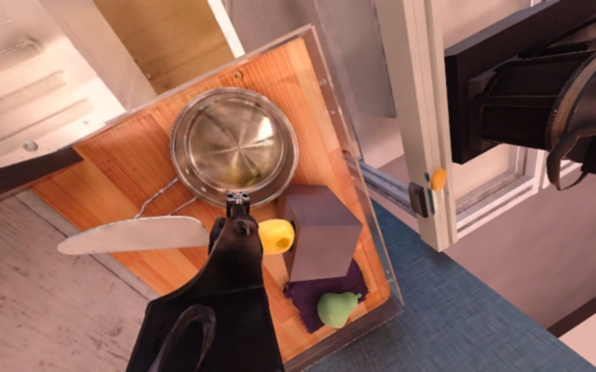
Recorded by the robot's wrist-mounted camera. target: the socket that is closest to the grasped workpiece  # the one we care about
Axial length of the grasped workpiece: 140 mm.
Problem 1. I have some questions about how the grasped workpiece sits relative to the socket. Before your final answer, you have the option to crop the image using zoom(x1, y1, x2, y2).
zoom(140, 150, 350, 360)
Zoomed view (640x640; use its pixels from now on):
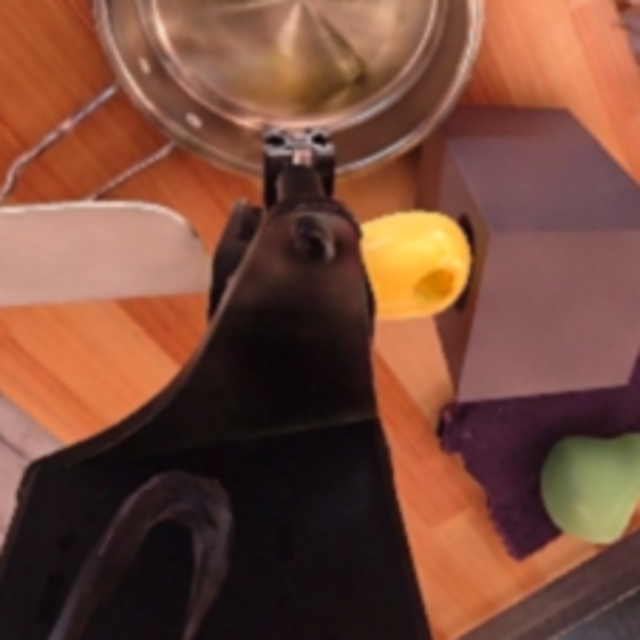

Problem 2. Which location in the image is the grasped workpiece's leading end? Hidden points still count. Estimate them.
[468, 263]

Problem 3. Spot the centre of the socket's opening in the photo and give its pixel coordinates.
[461, 263]

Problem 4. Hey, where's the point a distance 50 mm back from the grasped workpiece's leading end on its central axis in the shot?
[256, 266]

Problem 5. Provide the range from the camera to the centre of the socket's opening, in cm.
17.4 cm

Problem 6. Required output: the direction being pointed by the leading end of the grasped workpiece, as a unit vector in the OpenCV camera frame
[0.96, 0.05, 0.28]

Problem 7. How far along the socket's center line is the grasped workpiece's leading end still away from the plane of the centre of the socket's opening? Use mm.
1 mm

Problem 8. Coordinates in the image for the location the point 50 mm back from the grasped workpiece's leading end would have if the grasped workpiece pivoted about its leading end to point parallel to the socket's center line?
[256, 270]

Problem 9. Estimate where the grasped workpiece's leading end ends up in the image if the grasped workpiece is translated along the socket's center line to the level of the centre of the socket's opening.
[474, 262]

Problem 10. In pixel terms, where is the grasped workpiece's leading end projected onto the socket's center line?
[456, 263]

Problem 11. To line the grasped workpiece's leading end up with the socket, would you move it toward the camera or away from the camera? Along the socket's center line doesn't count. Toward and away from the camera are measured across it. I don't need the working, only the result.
away

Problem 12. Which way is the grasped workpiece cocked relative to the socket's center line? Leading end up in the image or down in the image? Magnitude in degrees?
down, 1 degree

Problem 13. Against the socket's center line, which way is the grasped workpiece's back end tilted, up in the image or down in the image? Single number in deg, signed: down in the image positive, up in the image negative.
-1
